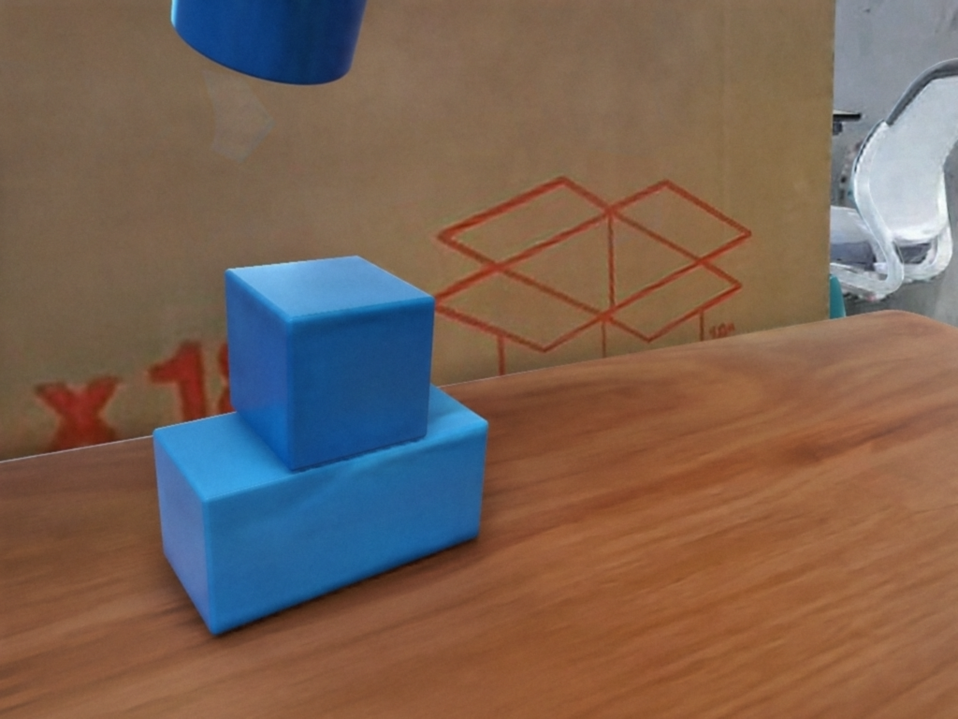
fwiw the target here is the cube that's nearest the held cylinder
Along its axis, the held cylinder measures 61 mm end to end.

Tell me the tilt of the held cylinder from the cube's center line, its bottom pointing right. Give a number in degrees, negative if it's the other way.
-11
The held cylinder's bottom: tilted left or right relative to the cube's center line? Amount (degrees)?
11 degrees left
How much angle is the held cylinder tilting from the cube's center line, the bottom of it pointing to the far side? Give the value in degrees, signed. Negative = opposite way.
21
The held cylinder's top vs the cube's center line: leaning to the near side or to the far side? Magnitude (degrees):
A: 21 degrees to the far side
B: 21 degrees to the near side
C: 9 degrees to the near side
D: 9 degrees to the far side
B
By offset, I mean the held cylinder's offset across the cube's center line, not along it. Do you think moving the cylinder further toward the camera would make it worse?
No
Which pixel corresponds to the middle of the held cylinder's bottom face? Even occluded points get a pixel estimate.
(264, 42)
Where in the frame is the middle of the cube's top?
(328, 282)
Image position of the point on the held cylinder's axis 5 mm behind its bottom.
(269, 13)
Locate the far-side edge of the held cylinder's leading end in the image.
(272, 9)
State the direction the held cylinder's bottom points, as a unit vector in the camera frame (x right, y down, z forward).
[-0.33, 0.71, 0.62]
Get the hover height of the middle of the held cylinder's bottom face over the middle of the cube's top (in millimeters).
41
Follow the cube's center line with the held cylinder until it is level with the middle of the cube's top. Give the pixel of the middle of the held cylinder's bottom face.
(269, 272)
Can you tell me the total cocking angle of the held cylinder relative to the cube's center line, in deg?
24
